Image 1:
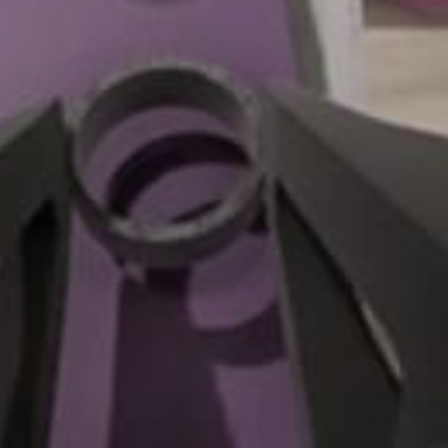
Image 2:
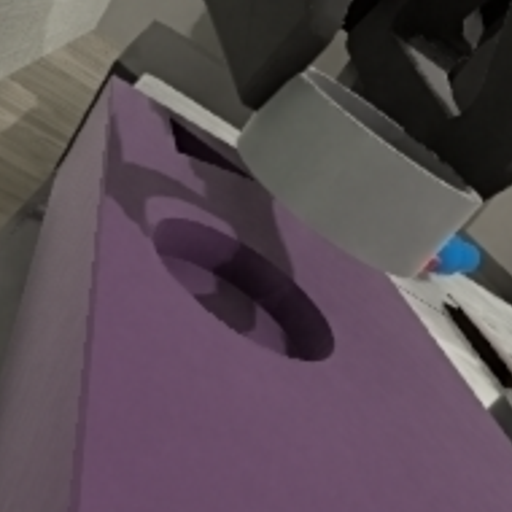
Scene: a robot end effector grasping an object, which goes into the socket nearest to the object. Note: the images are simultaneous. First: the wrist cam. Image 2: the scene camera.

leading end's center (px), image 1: (168, 178)
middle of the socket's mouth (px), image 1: (188, 210)
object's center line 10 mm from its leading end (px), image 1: (163, 146)
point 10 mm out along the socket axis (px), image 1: (186, 189)
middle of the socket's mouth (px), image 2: (246, 283)
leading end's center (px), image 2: (328, 201)
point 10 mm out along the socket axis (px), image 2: (290, 222)
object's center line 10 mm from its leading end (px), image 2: (380, 135)
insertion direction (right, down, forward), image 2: [-0.55, 0.77, 0.32]
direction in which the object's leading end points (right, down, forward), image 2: [-0.55, 0.74, 0.39]
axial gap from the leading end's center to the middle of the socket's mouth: 15 mm
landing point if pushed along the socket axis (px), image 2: (261, 292)
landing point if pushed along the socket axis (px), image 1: (173, 211)
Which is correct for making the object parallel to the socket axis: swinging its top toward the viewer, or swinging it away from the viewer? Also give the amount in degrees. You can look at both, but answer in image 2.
away, 3.7°
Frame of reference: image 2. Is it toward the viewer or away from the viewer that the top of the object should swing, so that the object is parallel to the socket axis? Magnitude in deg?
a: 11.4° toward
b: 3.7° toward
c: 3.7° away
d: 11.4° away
c
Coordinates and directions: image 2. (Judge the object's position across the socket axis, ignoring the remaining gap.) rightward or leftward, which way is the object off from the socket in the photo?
rightward
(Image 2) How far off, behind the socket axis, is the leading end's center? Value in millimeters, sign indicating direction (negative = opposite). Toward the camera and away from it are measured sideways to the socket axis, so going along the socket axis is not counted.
1
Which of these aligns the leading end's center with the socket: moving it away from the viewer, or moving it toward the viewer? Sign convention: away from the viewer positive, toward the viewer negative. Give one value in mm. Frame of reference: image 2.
-1
